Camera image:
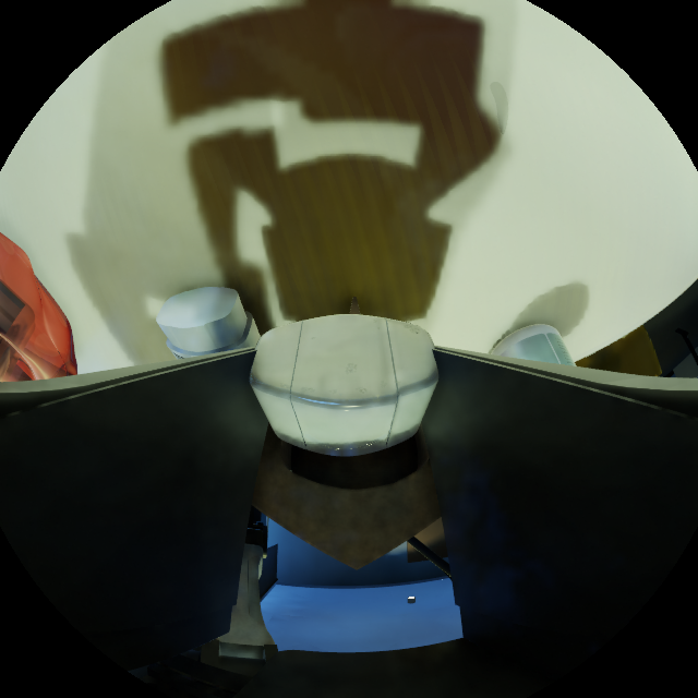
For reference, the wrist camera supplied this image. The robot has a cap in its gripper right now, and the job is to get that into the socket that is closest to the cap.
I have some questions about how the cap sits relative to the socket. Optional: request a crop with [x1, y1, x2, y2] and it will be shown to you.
[200, 280, 500, 580]
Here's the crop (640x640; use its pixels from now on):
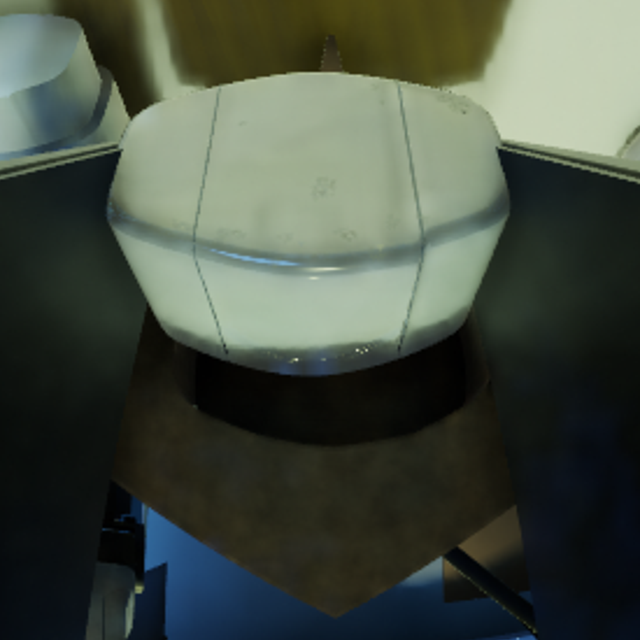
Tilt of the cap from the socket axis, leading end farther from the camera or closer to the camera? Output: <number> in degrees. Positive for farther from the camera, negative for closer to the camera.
-6
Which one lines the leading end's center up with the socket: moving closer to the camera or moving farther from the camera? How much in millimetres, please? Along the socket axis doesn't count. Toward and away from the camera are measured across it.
Closer, 8.0 mm
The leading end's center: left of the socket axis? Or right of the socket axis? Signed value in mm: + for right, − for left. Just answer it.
-3.2
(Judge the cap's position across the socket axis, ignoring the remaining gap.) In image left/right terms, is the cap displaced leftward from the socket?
Yes
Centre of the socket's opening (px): x=333, y=338
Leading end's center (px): x=311, y=278
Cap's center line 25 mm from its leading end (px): x=306, y=161
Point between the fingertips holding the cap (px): x=301, y=163
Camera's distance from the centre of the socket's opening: 8.5 cm
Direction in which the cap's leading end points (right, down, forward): [0.01, 0.70, 0.72]
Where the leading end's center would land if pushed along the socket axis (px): x=312, y=289
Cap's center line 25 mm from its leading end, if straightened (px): x=309, y=180
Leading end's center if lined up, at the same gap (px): x=333, y=329
